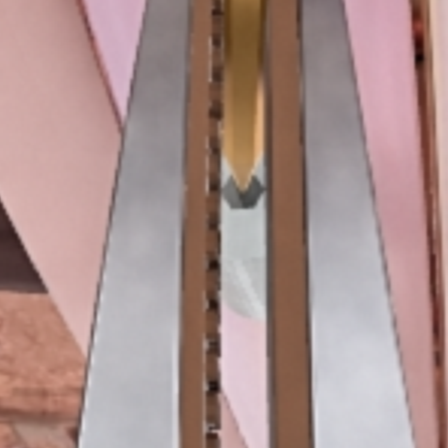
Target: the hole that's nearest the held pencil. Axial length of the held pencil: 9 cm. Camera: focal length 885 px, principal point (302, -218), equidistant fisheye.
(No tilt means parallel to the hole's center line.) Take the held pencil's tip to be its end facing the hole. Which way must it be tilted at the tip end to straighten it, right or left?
right
